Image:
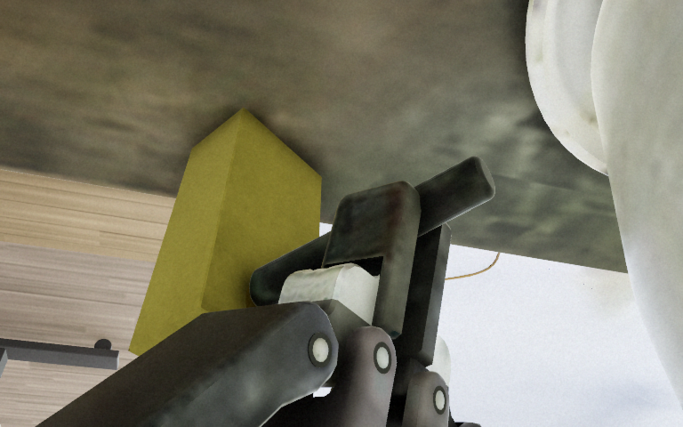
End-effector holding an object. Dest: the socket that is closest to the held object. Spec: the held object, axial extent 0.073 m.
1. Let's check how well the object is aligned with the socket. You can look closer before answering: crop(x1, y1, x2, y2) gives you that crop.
crop(200, 240, 330, 370)
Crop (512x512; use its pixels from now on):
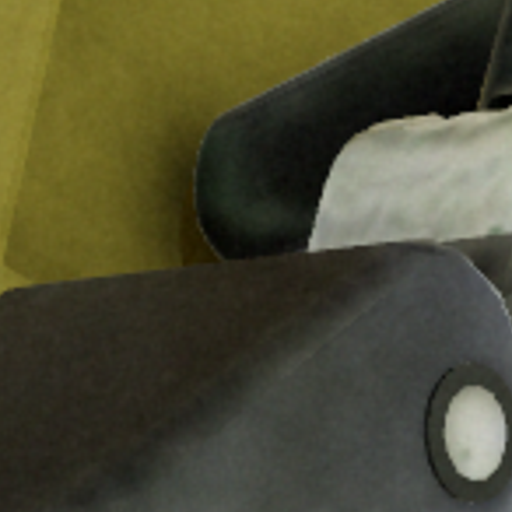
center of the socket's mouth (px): (246,256)
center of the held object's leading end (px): (229,201)
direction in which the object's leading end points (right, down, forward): [-0.79, 0.43, 0.43]
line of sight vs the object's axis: 54°
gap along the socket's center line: 1.1 mm
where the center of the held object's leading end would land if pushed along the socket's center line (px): (219,207)

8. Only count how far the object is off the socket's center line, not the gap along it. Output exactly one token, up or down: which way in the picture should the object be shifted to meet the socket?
down

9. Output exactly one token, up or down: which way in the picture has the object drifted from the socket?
up
